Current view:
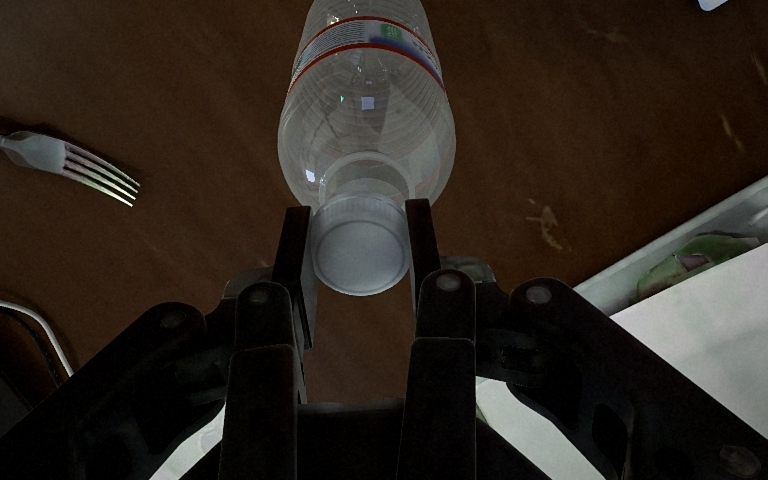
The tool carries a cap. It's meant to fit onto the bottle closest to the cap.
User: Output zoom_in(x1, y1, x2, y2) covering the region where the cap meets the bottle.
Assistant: zoom_in(260, 120, 440, 300)
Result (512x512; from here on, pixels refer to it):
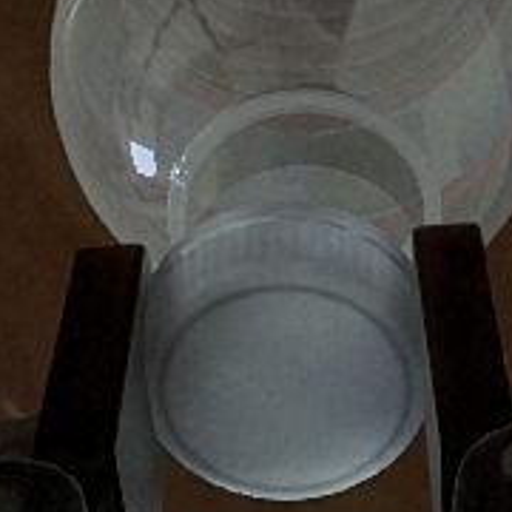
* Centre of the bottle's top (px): (304, 270)
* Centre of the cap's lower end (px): (286, 324)
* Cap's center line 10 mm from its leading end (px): (285, 381)
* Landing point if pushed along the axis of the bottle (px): (287, 286)
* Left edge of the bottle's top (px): (183, 269)

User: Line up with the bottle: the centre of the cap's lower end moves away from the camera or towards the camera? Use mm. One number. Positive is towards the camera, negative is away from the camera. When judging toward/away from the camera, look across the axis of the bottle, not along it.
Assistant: 2

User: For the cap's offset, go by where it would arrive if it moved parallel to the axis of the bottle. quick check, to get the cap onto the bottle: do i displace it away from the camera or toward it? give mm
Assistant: toward the camera, 2 mm
